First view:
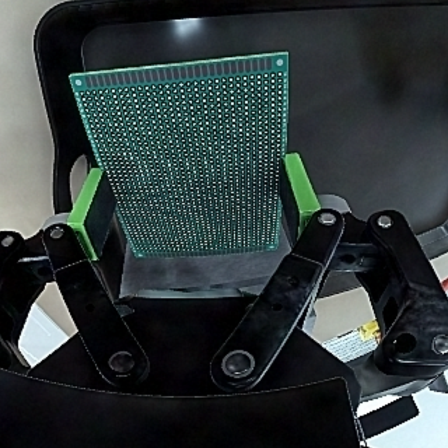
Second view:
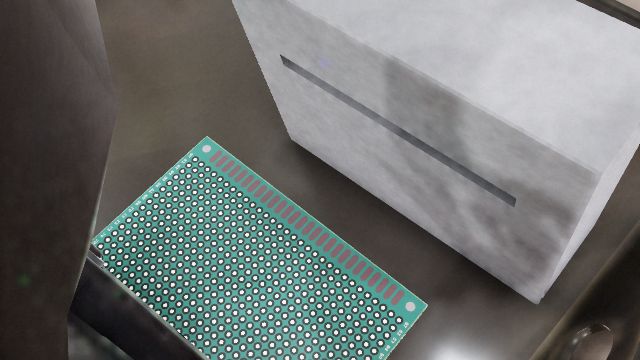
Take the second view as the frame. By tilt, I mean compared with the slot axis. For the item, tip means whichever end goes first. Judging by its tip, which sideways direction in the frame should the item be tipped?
Left
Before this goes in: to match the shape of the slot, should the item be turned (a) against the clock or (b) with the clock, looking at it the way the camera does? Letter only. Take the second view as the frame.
a
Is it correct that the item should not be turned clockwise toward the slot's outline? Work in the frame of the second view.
Yes
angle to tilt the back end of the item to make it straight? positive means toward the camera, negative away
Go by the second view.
-8°
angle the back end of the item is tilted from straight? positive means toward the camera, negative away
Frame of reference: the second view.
+8°
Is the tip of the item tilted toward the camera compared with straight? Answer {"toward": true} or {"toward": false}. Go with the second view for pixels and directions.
{"toward": false}
